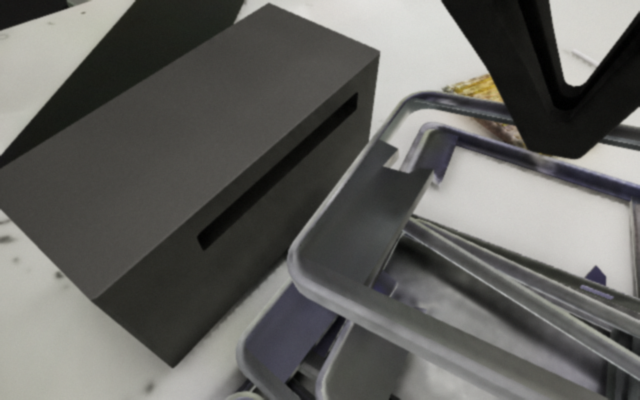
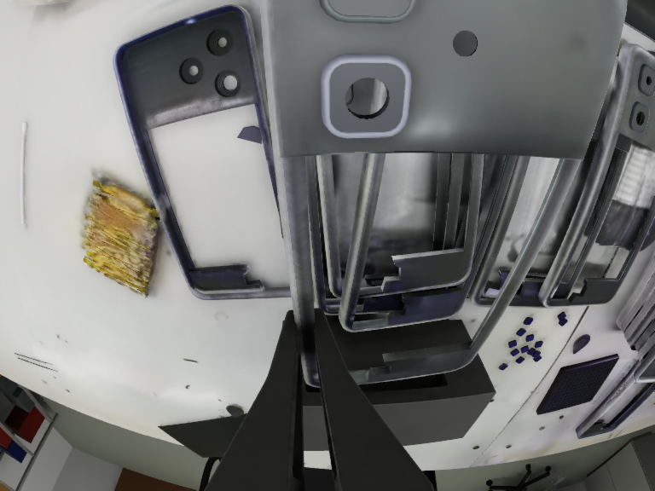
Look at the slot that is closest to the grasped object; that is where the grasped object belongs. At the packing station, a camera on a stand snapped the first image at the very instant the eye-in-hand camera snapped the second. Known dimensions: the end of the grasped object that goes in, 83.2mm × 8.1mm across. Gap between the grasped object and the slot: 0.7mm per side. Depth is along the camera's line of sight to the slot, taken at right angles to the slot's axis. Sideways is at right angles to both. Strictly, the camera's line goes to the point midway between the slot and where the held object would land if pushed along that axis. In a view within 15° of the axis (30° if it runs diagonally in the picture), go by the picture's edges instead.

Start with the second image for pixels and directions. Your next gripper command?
Swing the grasped object's back end 13° further from the camera, pivoting on its leading end. Turn it 2° clockwise, as seen from its back end. Move the grasped object 0.34 cm to the left and 1.22 cm further from the camera. Then push it straight in.
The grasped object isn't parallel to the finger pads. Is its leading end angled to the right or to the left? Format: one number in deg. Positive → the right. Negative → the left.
0
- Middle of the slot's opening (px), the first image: (289, 162)
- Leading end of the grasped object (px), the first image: (353, 171)
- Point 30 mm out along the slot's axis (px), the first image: (358, 204)
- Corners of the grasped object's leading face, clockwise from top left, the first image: (404, 92), (405, 111), (288, 270), (281, 254)
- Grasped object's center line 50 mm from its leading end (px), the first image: (524, 224)
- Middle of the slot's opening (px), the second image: (379, 384)
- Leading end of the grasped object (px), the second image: (389, 374)
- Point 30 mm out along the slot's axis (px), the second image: (389, 350)
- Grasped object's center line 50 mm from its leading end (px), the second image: (407, 319)
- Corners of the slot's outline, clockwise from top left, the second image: (305, 378), (444, 373), (448, 385), (305, 392)
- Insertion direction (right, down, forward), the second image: [-0.07, 0.85, 0.51]
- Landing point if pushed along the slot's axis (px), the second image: (379, 402)
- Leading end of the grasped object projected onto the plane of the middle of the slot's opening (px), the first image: (290, 134)
